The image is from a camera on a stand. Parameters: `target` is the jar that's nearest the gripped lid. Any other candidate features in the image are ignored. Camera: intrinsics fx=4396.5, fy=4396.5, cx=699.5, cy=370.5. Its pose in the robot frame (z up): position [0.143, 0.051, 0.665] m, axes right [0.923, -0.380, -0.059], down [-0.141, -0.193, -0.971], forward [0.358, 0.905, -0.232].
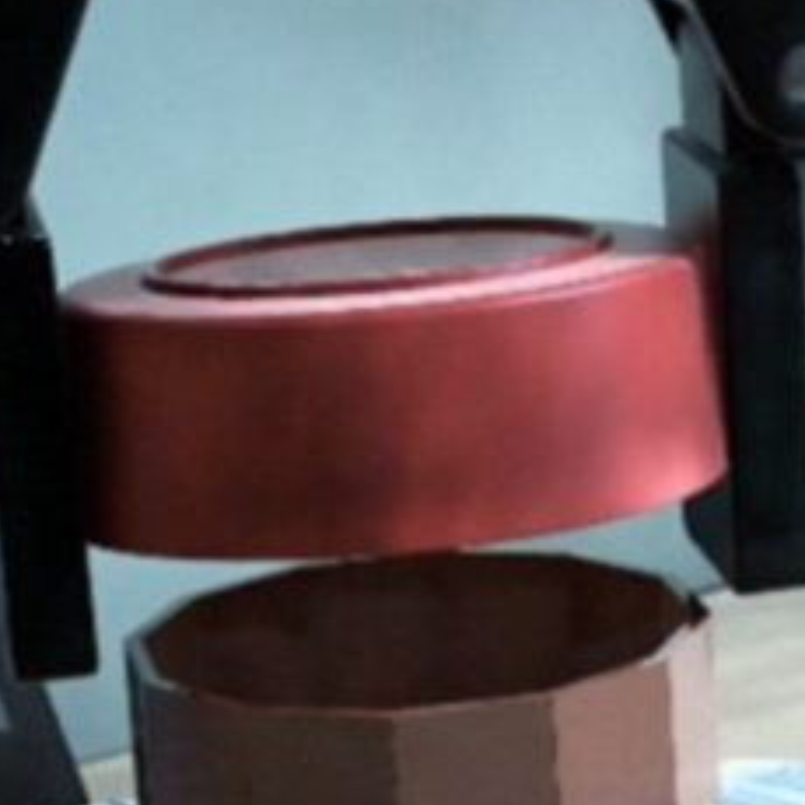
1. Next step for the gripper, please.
Swing the gripped lid's upper end 4.6 degrees to the near side, pivoting on its lower end. Shift the gripped lid 0.9 mm right. Then push it straight on.
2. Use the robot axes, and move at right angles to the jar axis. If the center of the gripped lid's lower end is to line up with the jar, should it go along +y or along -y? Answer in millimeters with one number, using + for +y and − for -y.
-0.4
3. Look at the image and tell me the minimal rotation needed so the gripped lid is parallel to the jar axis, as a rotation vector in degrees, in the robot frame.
[5, -1, 0]
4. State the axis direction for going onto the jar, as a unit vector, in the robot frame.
[0.00, 0.00, -1.00]
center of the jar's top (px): (416, 624)
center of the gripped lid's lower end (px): (396, 492)
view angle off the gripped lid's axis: 79.9 degrees
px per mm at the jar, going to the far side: 3.3
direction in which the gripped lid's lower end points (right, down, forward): [0.08, 0.99, 0.15]
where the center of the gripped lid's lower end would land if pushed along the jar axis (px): (406, 624)
